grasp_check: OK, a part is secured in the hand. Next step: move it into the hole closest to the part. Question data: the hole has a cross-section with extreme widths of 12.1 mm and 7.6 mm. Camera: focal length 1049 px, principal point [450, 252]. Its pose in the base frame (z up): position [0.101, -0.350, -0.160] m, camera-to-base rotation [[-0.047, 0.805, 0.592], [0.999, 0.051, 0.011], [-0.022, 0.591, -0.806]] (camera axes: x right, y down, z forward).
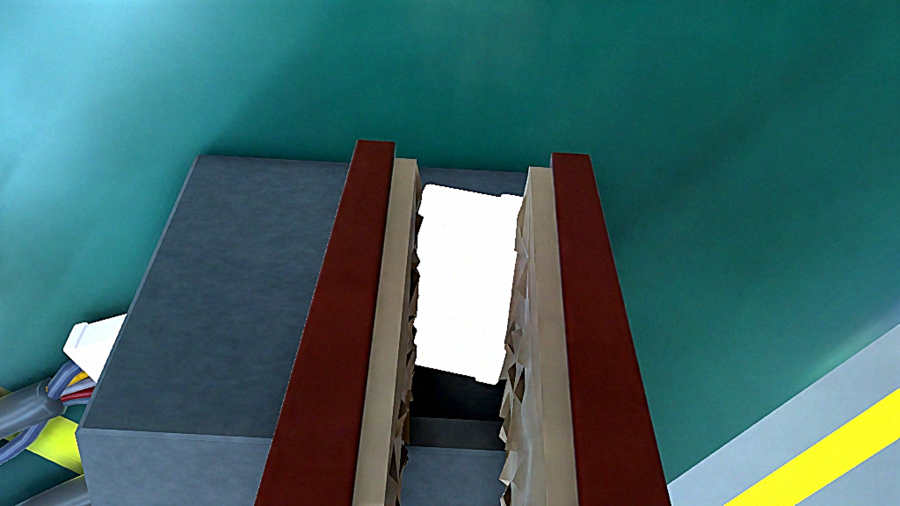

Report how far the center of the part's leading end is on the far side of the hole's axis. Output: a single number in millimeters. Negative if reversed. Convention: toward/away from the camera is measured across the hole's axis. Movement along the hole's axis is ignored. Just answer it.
+4.4

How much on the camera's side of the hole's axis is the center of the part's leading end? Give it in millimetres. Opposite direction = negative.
-4.4

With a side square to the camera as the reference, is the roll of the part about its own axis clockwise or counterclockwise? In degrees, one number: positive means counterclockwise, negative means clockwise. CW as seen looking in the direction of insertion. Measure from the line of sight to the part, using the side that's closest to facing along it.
-9

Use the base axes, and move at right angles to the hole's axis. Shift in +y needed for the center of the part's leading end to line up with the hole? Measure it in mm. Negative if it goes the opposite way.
-0.6

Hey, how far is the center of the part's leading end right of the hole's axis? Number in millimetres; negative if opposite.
+0.4

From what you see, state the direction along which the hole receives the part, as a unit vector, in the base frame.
[1.00, 0.00, 0.00]

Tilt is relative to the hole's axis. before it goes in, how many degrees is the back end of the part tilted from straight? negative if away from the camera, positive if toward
+4°

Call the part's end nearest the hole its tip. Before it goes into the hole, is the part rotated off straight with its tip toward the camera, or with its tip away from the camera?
It's rotated with its tip away from the camera.

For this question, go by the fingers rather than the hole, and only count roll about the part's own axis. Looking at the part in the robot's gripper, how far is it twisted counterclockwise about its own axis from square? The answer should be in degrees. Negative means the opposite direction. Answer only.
-11

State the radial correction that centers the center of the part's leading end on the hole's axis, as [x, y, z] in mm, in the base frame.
[0.0, -0.6, 4.3]

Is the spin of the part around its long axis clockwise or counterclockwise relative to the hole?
Clockwise

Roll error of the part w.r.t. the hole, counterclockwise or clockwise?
Clockwise
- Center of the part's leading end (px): [456, 359]
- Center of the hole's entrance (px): [450, 391]
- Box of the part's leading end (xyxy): [405, 333, 506, 386]
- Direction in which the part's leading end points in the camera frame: [-0.06, 0.76, 0.65]
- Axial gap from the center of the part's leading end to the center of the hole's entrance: 0.3 mm
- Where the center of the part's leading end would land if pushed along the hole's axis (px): [456, 362]
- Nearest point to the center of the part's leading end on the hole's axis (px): [450, 388]
